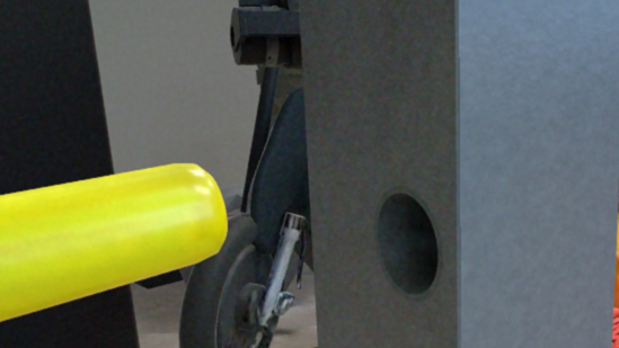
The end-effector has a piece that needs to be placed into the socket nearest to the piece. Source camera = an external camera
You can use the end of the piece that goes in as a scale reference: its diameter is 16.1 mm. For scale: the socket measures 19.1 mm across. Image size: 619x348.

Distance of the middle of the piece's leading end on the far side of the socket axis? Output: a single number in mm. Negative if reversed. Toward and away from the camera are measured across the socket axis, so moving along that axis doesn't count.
-1.5
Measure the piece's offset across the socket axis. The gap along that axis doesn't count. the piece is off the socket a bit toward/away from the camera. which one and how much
toward, 1.5 mm
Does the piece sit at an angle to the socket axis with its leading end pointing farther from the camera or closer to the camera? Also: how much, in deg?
1° closer
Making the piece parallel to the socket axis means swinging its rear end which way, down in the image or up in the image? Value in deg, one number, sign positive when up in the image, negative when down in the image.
4
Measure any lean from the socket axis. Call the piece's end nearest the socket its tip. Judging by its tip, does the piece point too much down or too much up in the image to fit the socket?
up
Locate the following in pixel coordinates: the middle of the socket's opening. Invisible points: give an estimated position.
(406, 244)
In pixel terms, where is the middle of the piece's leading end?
(216, 206)
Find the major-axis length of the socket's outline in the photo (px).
103
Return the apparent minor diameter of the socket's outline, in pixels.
57
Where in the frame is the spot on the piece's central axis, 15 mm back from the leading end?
(118, 229)
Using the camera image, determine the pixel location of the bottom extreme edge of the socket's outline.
(416, 294)
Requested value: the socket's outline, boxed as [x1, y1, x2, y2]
[377, 192, 437, 294]
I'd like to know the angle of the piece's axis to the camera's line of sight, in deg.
71
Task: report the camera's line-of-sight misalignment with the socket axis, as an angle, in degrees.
56
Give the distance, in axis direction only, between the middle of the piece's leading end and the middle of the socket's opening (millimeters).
34.6
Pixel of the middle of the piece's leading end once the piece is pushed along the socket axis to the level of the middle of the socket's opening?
(397, 176)
